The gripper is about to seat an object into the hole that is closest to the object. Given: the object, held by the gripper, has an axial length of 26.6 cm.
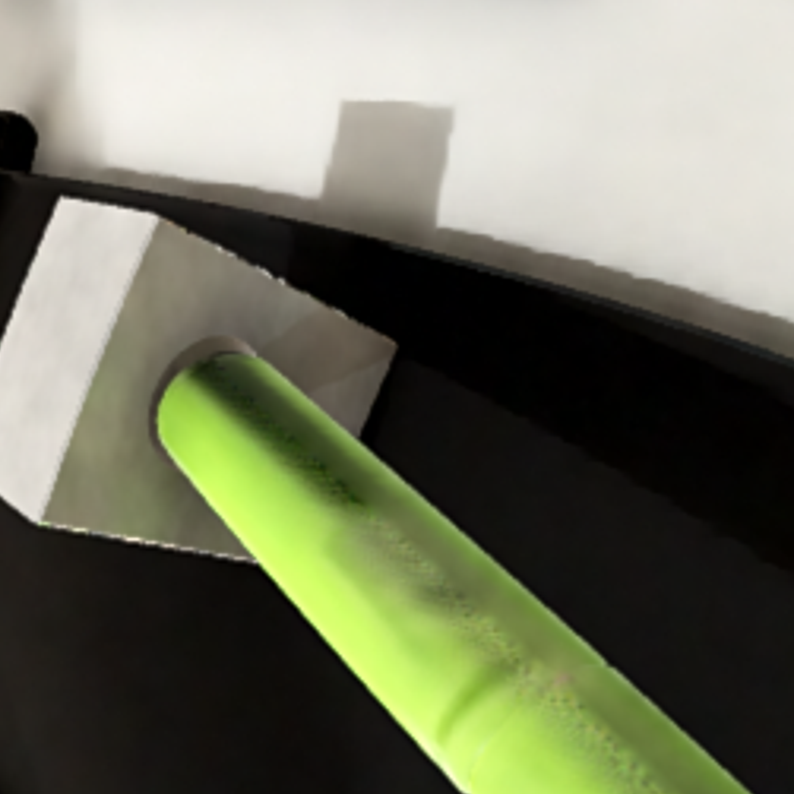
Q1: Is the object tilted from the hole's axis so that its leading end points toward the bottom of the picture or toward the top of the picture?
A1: Up

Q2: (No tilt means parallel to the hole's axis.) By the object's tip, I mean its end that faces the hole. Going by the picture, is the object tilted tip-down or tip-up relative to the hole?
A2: tip-up

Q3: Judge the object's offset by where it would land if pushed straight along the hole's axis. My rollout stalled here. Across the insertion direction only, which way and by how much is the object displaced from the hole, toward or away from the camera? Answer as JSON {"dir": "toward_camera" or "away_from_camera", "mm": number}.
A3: {"dir": "toward_camera", "mm": 1}

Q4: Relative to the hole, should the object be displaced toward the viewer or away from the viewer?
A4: Away from the viewer

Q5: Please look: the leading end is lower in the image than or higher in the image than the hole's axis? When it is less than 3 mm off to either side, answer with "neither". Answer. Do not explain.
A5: neither
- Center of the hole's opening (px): (208, 405)
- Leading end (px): (212, 405)
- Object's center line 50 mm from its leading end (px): (418, 613)
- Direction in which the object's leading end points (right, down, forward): [-0.58, -0.60, 0.55]
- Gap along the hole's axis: 3 mm
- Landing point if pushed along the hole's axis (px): (202, 400)
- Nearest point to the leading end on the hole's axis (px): (218, 410)
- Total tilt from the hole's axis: 14°
